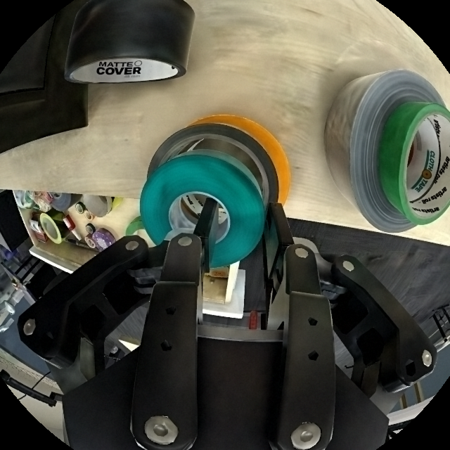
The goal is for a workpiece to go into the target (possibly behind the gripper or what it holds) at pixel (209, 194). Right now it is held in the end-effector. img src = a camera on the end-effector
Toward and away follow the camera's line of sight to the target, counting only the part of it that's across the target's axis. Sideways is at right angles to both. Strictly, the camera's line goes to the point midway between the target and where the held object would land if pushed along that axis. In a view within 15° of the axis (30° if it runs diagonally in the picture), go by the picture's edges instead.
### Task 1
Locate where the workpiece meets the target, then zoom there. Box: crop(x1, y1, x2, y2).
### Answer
crop(80, 80, 300, 300)
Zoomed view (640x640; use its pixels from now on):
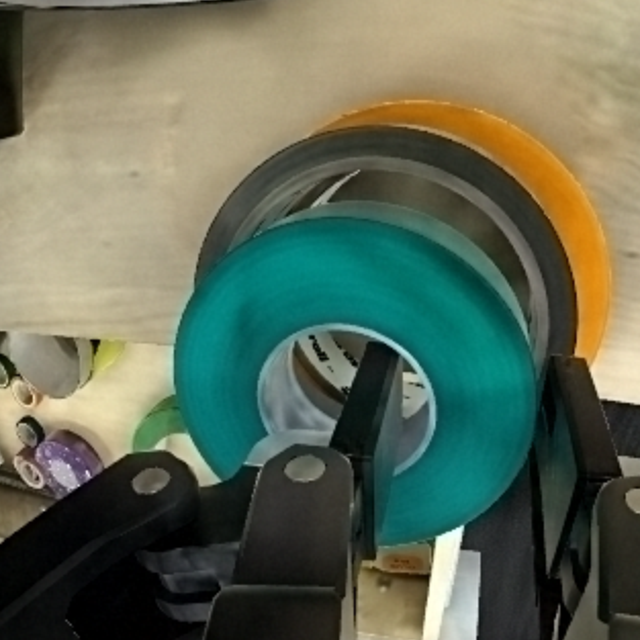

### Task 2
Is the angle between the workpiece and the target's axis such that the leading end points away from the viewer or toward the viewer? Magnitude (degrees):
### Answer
Away, 1°

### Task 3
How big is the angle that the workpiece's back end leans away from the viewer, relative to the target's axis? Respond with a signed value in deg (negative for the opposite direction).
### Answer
-1

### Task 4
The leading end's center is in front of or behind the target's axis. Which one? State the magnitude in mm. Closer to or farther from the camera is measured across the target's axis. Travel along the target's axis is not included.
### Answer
Behind, 4 mm
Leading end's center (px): (363, 365)
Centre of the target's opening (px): (375, 331)
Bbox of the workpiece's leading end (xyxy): [212, 200, 529, 493]
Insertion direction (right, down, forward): [0.12, -0.52, 0.85]
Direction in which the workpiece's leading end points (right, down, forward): [0.09, -0.52, 0.85]
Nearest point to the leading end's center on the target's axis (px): (366, 349)
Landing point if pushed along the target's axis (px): (372, 345)
